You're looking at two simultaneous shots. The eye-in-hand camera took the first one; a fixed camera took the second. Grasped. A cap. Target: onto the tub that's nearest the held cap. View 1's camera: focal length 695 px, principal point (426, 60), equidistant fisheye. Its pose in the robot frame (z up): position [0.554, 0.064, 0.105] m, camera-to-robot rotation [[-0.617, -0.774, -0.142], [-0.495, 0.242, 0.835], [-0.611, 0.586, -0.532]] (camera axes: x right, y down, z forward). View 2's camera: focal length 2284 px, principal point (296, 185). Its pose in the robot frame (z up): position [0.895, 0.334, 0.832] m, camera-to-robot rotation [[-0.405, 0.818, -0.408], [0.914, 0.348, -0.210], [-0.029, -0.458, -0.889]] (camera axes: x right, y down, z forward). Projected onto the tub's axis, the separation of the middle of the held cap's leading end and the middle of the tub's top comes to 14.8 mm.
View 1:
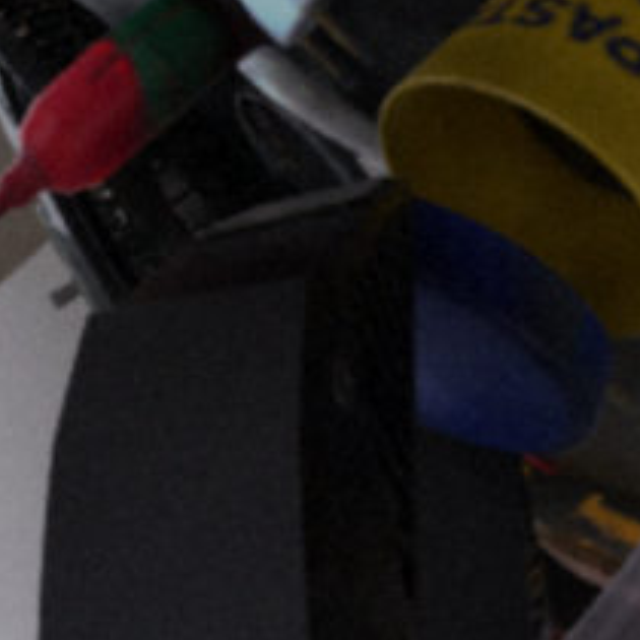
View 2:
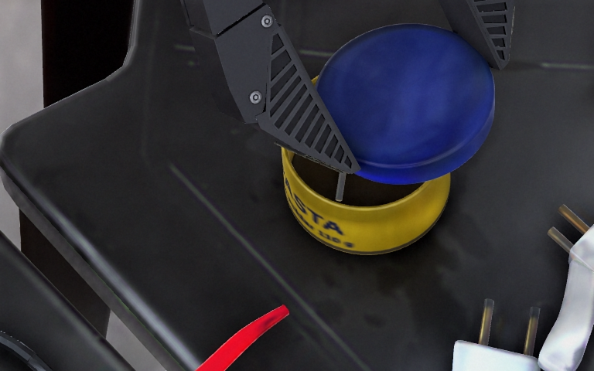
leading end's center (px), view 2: (406, 114)
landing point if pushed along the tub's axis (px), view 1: (491, 253)
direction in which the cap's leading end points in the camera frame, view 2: [0.16, 0.58, 0.80]
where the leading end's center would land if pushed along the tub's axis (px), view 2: (406, 133)
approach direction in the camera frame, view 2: [0.03, 0.46, 0.89]
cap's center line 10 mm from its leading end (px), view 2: (403, 99)
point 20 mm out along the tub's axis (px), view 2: (364, 109)
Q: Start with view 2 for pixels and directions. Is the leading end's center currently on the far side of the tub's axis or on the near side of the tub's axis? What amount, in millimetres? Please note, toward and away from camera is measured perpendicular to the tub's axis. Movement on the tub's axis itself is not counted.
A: far side, 1 mm
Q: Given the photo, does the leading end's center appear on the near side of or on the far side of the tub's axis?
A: far side
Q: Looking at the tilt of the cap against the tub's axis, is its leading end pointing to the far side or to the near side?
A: near side
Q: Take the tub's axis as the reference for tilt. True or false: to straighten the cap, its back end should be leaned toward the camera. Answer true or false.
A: true
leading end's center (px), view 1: (446, 307)
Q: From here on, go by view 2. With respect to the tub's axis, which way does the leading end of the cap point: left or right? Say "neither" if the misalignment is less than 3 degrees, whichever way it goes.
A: right
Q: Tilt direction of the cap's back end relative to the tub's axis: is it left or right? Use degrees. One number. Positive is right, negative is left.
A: -7.6
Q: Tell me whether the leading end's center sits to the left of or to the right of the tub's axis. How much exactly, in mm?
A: right, 16 mm
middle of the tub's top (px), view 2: (364, 134)
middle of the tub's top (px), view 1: (514, 224)
